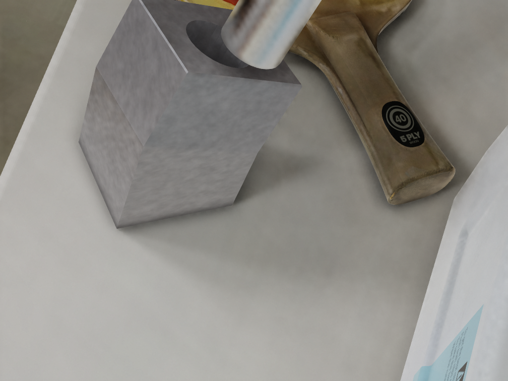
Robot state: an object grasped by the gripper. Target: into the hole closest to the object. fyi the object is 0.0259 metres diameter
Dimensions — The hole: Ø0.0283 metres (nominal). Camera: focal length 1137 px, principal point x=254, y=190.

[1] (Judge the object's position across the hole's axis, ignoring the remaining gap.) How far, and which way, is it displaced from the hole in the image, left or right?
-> 10.9 mm right
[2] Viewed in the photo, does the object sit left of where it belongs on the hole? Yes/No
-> No
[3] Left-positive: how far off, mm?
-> -10.9 mm
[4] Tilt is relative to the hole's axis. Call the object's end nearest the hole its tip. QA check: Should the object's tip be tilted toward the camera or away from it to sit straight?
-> The tip should be tilted 2° toward the camera.
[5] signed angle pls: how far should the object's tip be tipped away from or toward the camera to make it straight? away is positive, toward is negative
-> -2°
